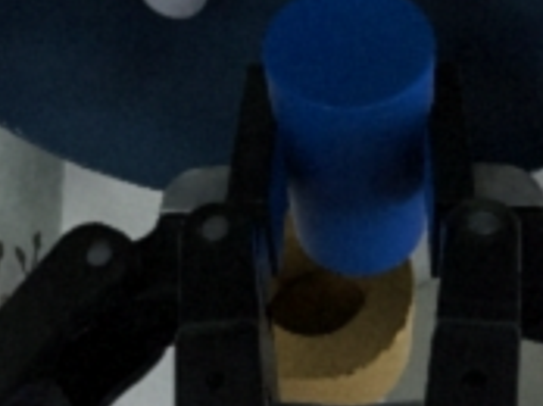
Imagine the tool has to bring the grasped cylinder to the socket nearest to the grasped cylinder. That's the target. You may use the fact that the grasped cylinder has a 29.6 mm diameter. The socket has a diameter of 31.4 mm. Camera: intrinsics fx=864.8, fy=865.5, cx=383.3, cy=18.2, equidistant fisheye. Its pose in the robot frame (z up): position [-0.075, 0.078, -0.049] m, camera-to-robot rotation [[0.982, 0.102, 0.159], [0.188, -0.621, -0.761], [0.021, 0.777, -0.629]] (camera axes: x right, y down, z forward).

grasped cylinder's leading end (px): [359, 218]
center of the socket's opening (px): [311, 283]
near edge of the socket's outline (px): [318, 336]
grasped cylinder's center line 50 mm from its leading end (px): [350, 79]
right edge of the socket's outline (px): [368, 275]
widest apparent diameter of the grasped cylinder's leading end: 131 px
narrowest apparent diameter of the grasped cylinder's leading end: 112 px
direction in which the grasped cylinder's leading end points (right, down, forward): [0.01, 0.68, 0.73]
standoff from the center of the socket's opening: 47.5 mm
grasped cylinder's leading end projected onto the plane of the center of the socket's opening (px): [364, 293]
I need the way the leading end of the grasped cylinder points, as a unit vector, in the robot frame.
[0.20, -0.98, 0.07]
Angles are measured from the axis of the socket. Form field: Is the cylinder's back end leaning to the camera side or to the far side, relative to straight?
The back end leans 4° to the far side.
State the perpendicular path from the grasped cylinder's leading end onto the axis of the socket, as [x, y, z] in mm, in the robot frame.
[-14.3, -2.8, -3.2]
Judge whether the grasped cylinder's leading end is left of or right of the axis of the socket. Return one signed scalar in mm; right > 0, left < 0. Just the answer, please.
14.0
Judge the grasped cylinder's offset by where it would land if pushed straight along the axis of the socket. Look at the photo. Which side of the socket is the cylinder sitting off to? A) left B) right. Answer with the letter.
B
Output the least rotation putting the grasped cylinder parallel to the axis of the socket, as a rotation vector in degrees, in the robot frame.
[4, 1, 0]
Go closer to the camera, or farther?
Farther.
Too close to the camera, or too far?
Too close.
